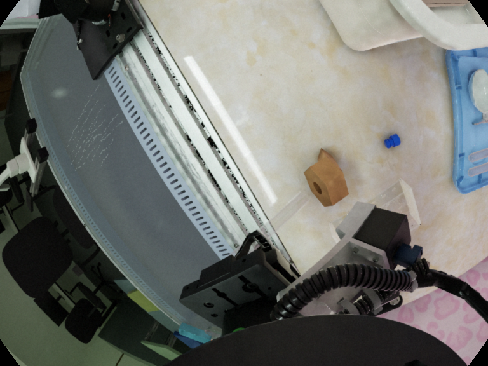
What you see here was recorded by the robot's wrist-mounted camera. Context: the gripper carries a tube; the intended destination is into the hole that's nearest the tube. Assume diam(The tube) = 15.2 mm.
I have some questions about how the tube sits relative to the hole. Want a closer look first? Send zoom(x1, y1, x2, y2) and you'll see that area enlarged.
zoom(240, 140, 340, 240)
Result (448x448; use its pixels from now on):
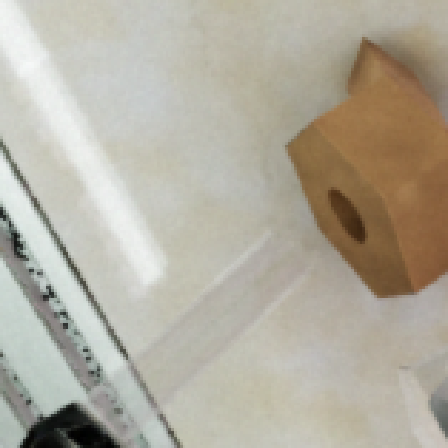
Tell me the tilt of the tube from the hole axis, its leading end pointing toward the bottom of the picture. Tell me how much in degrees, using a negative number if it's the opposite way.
-11
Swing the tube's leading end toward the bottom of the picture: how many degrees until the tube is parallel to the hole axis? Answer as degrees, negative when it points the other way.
11
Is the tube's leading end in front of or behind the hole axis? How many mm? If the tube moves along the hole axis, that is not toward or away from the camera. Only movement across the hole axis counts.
Unclear from this view: probably between 8.0 mm in front and 2.0 mm behind. I'd look again from closer, or from another side.
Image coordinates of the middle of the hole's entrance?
(347, 215)
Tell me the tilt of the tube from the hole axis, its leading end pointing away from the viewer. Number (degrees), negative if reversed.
1
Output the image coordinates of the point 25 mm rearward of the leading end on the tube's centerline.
(215, 321)
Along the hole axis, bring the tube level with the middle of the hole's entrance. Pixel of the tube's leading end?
(350, 213)
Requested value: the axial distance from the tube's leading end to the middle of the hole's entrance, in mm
19.1
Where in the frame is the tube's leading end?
(289, 252)
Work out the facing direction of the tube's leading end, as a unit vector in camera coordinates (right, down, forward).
[0.75, -0.65, 0.08]
